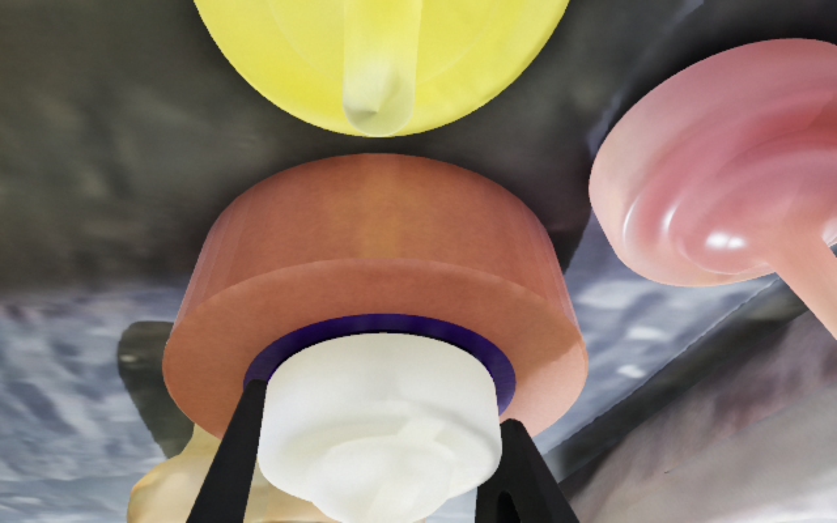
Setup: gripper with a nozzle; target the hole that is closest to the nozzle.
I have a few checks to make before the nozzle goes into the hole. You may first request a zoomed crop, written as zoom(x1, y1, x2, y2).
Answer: zoom(150, 113, 560, 523)
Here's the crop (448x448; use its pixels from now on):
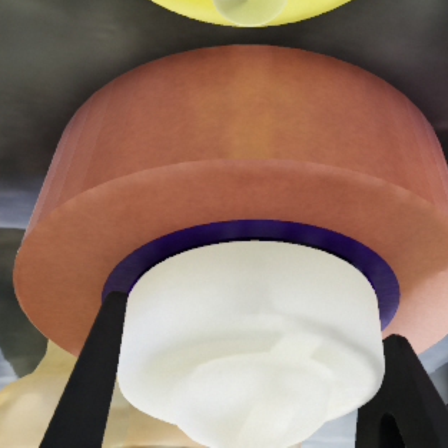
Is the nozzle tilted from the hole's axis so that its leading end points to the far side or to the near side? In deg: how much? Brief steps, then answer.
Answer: If it were straight, the nozzle would be seen about 62° from end-on
It's seen about 62° from end-on
Its tail end leans 62 - 62 = 0°
Answer: 0 degrees
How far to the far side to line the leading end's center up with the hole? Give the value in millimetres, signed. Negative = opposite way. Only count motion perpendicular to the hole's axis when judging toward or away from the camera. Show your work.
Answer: Leading end at [252, 311], hole at [252, 313]
Gap along the axis ≈ 1.0 mm
Pushed straight in, it lands at [252, 307]
Its miss has a component of 5.6 px to the near side
Scale that way ≈ 2.18 px/mm
Offset = 5.6 / 2.18 = 2.6 mm
Answer: +2.6
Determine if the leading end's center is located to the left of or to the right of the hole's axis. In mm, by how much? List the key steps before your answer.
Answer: Leading end at [252, 311], hole at [252, 313]
Gap along the axis ≈ 1.0 mm
Pushed straight in, it lands at [252, 307]
Its miss has a component of 0.1 px left
Scale that way ≈ 4.53 px/mm
Offset = 0.1 / 4.53 = 0.0 mm
Answer: 0.0 mm
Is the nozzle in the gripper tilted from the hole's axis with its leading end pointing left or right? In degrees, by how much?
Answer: 0 degrees
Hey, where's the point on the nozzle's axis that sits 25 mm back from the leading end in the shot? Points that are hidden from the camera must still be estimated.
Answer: [251, 434]
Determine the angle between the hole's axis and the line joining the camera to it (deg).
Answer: 62 degrees
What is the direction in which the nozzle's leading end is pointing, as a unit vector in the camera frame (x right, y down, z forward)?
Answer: [-0.04, -0.73, 0.68]
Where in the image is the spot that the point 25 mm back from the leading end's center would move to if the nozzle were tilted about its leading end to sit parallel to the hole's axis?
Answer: [250, 434]
